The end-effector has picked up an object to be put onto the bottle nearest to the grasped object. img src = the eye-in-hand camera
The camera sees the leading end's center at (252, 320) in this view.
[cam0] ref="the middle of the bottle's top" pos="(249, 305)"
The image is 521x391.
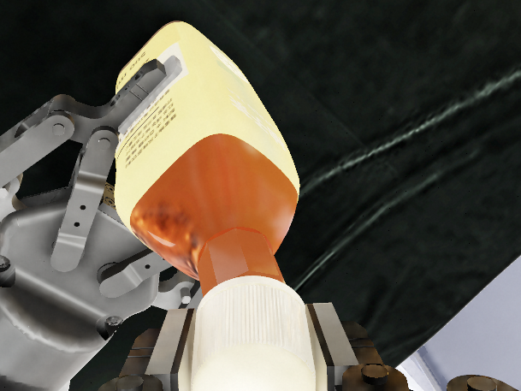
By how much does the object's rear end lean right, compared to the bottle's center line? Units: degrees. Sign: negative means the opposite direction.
-11
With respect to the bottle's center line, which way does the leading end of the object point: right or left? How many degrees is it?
11° right
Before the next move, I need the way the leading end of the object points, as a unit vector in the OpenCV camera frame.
[-0.05, -0.39, 0.92]
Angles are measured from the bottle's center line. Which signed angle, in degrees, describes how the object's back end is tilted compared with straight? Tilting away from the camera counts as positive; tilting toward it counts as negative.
-5°
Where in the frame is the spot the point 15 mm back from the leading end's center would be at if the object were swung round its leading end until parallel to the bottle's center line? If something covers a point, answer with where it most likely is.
(265, 361)
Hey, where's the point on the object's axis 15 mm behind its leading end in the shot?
(253, 360)
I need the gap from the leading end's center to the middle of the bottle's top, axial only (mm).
6.2
